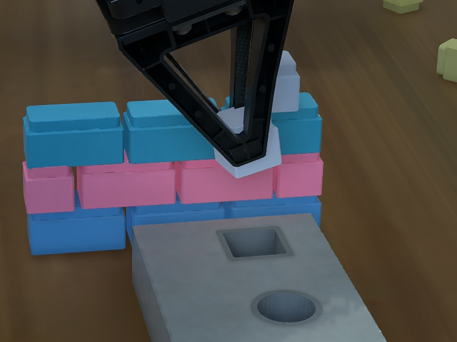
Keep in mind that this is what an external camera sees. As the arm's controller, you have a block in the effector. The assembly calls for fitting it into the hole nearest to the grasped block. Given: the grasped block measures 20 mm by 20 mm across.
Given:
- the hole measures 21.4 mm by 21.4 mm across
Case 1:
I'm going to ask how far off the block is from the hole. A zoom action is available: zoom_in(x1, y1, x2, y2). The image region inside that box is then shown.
zoom_in(80, 80, 340, 340)
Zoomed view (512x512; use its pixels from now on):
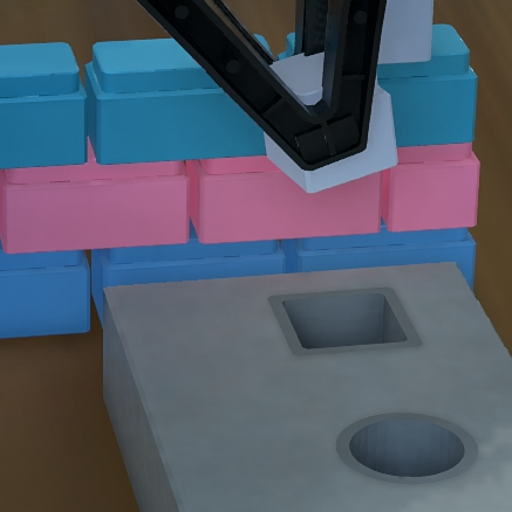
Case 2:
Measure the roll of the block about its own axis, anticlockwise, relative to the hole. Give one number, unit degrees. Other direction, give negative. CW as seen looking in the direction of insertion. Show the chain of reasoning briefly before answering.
Across its lower end, its midline runs from [287, 176] to [377, 146]
Matched to the hole, that would run from [283, 171] to [381, 151]
So it's rolled about 13° anticlockwise
Answer: +13
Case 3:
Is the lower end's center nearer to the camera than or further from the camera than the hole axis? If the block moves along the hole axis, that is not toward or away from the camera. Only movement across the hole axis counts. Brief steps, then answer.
Lower end at [332, 161], hole at [344, 320]
Gap along the axis ≈ 32.2 mm
Pushed straight in, it lands at [327, 305]
Its miss has a component of 14.3 px further from the camera
Scale that way ≈ 2.28 px/mm
Offset = 14.3 / 2.28 = 6.3 mm
Answer: further
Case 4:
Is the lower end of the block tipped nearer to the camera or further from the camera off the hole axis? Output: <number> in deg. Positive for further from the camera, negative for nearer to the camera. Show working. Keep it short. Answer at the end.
If it were straight, the block would be seen about 66° from end-on
It's seen about 63° from end-on
Its tail end leans 66 - 63 = 3° nearer to the camera, so its lower end points further from the camera
Answer: +3
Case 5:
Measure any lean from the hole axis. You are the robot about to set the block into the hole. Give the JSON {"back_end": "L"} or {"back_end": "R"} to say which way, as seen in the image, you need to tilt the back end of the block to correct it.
{"back_end": "R"}
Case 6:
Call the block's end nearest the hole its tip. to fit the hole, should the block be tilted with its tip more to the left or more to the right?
left
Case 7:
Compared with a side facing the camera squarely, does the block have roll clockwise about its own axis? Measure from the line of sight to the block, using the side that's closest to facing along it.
no
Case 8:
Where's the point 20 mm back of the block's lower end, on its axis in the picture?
[320, 71]
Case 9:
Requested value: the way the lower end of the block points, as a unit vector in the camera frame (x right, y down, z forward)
[0.12, 0.88, 0.46]
